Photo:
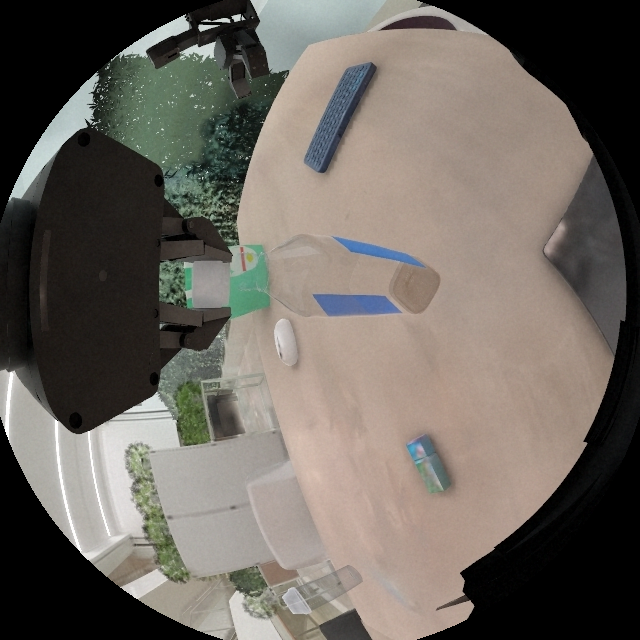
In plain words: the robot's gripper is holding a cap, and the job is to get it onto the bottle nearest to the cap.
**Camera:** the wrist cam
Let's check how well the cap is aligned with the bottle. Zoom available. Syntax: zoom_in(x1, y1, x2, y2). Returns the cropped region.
zoom_in(170, 230, 280, 340)
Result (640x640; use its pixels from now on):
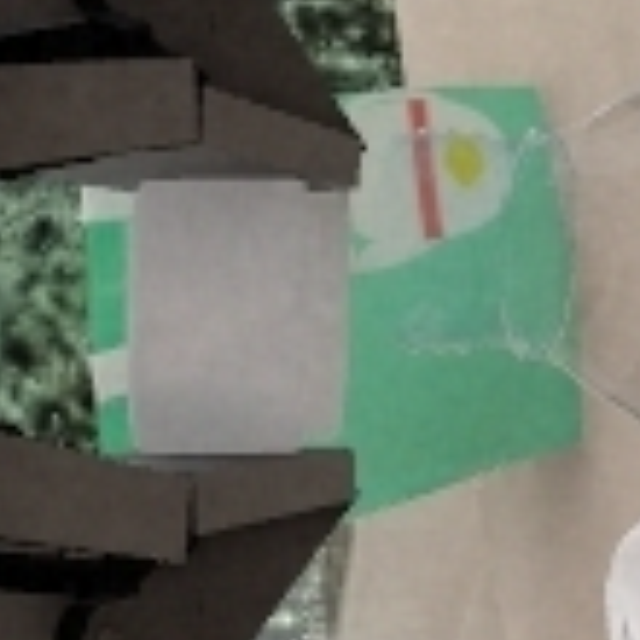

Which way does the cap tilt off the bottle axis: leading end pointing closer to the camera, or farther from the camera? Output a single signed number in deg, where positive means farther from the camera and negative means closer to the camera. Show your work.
If it were straight, the cap would be seen about 81° from end-on
It's seen about 84° from end-on
Its rear end leans 84 - 81 = 3° farther from the camera, so its leading end points closer to the camera
Answer: -3
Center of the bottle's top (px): x=406, y=239
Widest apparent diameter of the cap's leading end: 246 px
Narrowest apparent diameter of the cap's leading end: 24 px
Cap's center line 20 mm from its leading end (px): x=170, y=316
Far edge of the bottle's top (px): x=385, y=242
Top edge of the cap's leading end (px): x=340, y=192
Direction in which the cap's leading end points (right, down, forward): [0.88, -0.03, 0.48]
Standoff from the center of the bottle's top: 7.9 mm
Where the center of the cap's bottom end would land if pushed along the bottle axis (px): x=400, y=315
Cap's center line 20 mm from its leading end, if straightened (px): x=170, y=316
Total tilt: 4°
